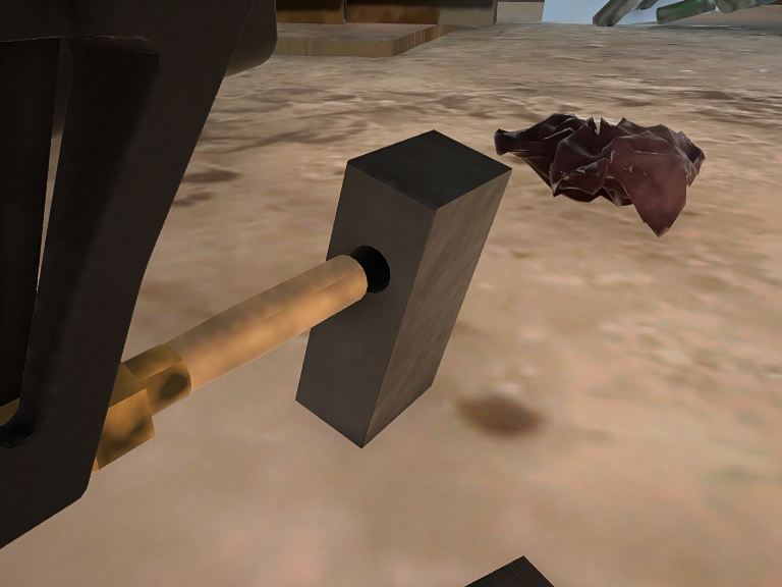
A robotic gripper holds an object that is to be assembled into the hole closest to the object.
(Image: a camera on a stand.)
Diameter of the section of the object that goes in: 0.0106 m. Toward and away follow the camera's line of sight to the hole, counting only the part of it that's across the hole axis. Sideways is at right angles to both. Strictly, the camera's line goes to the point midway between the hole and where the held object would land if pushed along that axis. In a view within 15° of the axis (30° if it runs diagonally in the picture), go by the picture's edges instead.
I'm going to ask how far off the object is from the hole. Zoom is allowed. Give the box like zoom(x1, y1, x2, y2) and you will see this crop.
zoom(190, 160, 420, 390)
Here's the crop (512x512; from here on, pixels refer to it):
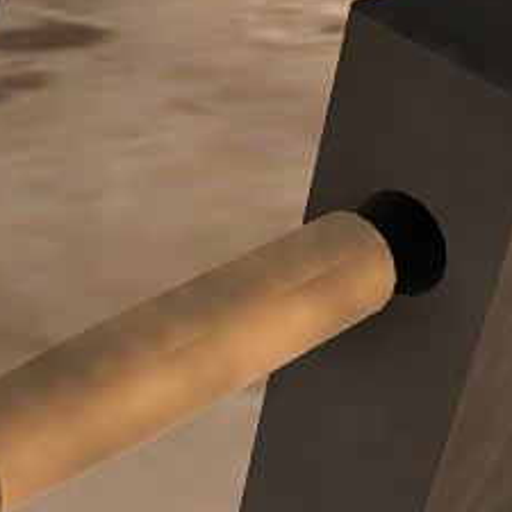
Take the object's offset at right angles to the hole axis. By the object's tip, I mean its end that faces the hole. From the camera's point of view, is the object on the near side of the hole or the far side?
The near side.
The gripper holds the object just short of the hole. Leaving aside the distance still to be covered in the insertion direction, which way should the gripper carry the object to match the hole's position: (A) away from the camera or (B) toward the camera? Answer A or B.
A
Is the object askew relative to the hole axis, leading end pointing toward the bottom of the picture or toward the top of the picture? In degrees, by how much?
down, 1°
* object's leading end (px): [352, 262]
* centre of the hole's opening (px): [399, 243]
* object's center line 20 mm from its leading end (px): [211, 336]
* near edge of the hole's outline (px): [437, 221]
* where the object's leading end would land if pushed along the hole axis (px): [405, 232]
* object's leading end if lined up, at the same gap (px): [346, 274]
